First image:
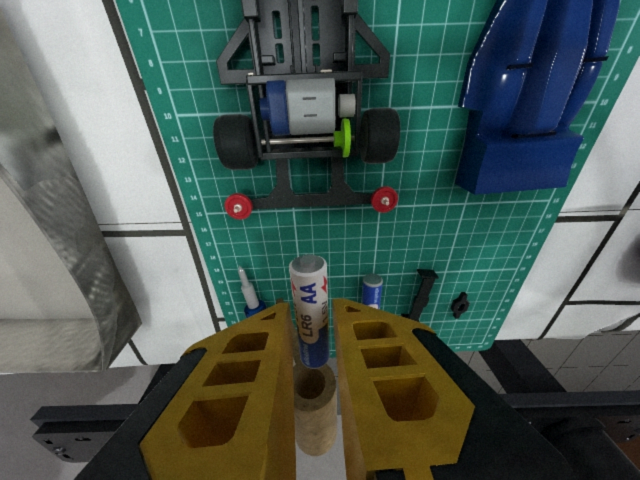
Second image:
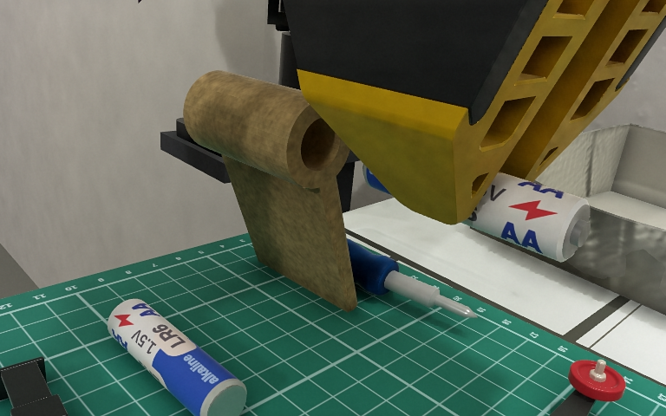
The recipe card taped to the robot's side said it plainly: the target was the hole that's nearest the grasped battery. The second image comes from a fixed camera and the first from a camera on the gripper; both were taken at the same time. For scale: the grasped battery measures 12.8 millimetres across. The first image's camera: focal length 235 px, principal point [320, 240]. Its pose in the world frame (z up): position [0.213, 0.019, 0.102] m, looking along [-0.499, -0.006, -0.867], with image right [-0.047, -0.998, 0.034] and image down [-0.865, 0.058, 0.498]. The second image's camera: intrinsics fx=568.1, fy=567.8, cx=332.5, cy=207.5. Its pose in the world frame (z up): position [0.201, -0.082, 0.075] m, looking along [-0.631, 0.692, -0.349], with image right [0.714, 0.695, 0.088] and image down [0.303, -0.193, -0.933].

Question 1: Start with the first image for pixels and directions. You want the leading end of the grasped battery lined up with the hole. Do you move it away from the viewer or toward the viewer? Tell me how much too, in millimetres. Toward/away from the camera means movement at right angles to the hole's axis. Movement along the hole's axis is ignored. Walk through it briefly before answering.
The first image: leading end at [315, 356], hole at [310, 382]
The second image: leading end at [378, 161], hole at [321, 144]
Let g be the gap along the axis, d the offset away from the first image's camera, and s the offset to the right in the first image
s ≈ 3.5 mm
In the first image it looks 9.4 mm out along the axis: 0.49 g + 0.87 d - 0.02 s = 9.4
In the second image it looks 14.4 mm out along the axis: 0.74 g + 0.29 d - 0.61 s = 14.4
Solving: g = 23.2 mm, d = -2.2 mm
Answer: 2.2 mm away
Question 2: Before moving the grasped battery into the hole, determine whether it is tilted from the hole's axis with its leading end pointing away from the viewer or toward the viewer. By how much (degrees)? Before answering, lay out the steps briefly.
If it were straight, the grasped battery would be seen about 34° from end-on
It's seen about 35° from end-on
Its tail end leans 35 - 34 = 1° away from the viewer, so its leading end points toward the viewer
Answer: 1° toward
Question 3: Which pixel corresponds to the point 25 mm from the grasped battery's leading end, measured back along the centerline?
[311, 315]
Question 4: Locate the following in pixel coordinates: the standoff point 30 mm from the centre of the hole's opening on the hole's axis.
[305, 343]
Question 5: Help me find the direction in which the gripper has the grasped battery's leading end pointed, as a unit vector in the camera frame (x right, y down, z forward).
[0.04, 0.87, 0.48]
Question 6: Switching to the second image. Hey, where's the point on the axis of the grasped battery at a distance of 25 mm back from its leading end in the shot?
[466, 192]
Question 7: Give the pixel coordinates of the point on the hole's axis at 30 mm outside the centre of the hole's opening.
[408, 173]
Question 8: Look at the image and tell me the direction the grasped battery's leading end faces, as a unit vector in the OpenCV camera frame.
[-0.71, -0.32, 0.63]
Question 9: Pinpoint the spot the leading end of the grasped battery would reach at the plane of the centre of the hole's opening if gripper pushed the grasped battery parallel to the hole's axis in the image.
[311, 139]
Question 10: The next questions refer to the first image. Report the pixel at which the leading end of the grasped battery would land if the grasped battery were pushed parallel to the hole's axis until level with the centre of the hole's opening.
[317, 385]
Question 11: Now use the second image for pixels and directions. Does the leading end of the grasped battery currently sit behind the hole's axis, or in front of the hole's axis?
in front
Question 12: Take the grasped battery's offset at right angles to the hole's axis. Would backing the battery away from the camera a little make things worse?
No
